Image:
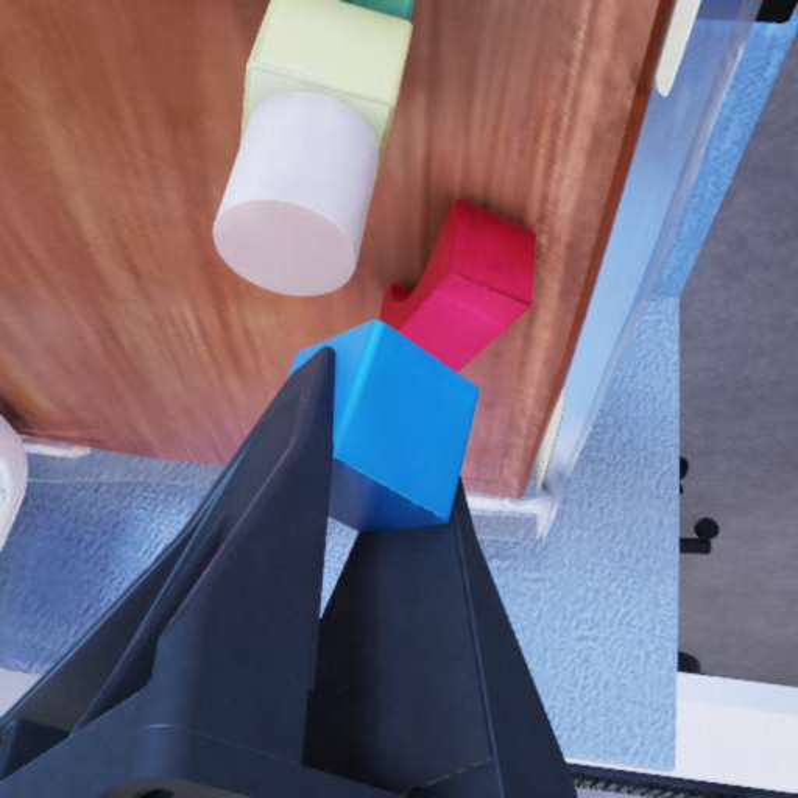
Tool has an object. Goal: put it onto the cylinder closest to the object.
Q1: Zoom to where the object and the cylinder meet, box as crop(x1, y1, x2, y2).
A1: crop(100, 100, 590, 590)
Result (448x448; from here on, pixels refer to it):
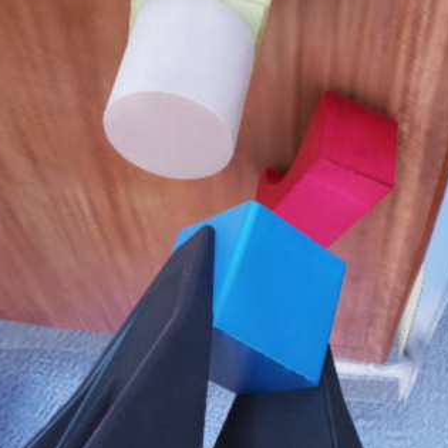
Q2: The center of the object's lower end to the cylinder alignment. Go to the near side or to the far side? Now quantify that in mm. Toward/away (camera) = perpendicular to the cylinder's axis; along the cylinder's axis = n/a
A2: Near side, 15.1 mm
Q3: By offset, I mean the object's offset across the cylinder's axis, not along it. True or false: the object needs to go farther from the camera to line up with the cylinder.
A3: False
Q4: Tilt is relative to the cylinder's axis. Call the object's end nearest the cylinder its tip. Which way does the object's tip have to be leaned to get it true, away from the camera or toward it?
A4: Away
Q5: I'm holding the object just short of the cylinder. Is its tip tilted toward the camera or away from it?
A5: Toward the camera.
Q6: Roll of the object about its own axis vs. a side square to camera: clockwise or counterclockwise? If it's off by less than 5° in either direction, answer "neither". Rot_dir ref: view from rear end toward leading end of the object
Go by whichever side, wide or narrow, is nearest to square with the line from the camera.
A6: Clockwise
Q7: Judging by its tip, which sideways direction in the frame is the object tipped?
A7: Right
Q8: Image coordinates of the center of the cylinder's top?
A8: x=168, y=138
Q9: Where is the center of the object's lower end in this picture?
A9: x=261, y=247
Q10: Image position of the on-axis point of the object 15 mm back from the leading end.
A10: x=243, y=305
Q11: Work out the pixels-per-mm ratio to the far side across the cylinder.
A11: 3.0
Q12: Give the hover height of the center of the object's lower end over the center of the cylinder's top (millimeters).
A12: 12.4 mm
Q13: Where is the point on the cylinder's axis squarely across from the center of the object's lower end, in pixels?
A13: x=156, y=184
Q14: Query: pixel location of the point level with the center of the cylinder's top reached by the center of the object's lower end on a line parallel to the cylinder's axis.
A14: x=269, y=203
